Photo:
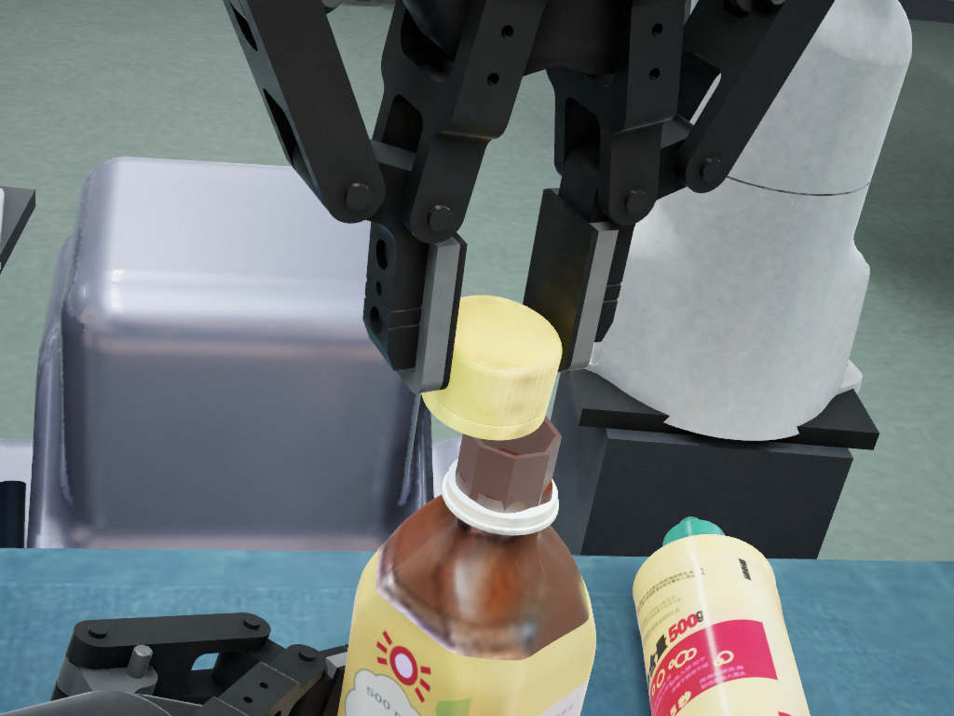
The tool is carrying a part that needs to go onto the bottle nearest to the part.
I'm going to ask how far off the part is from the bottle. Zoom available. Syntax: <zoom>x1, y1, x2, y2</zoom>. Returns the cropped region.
<zoom>270, 330, 630, 690</zoom>
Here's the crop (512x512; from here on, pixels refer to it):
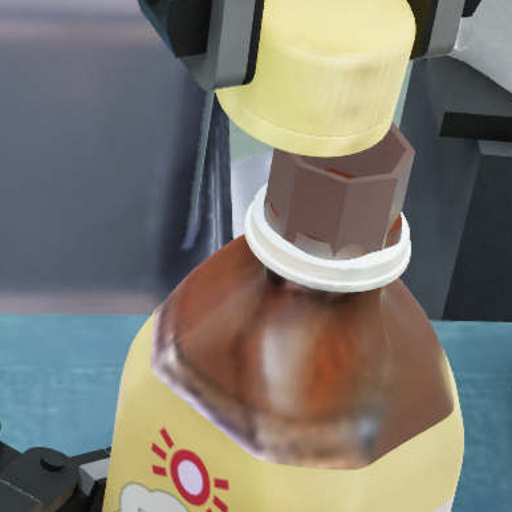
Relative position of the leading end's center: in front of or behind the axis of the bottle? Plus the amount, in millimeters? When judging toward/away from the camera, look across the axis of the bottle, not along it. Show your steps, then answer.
Leading end at [305, 96], bottle at [346, 142]
Gap along the axis ≈ 18.5 mm
Pushed straight on, it lands at [288, 188]
Its miss has a component of 55.5 px toward the viewer
Scale that way ≈ 3.31 px/mm
Offset = 55.5 / 3.31 = 16.8 mm
Answer: 16.8 mm in front
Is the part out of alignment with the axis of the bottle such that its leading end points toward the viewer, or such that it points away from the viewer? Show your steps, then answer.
If it were straight, the part would be seen about 58° from end-on
It's seen about 52° from end-on
Its upper end leans 58 - 52 = 6° toward the viewer, so its leading end points away from the viewer
Answer: Away
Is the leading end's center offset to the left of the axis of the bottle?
Yes
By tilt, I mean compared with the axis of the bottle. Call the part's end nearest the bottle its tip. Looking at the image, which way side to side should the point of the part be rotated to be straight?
Right
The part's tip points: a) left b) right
a
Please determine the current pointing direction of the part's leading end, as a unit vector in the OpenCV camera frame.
[-0.19, 0.78, 0.59]
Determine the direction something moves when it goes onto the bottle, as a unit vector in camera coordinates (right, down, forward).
[-0.15, 0.85, 0.51]
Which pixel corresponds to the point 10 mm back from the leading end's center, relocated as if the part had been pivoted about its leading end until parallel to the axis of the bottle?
[314, 44]
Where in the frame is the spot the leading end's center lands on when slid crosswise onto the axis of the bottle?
[363, 53]
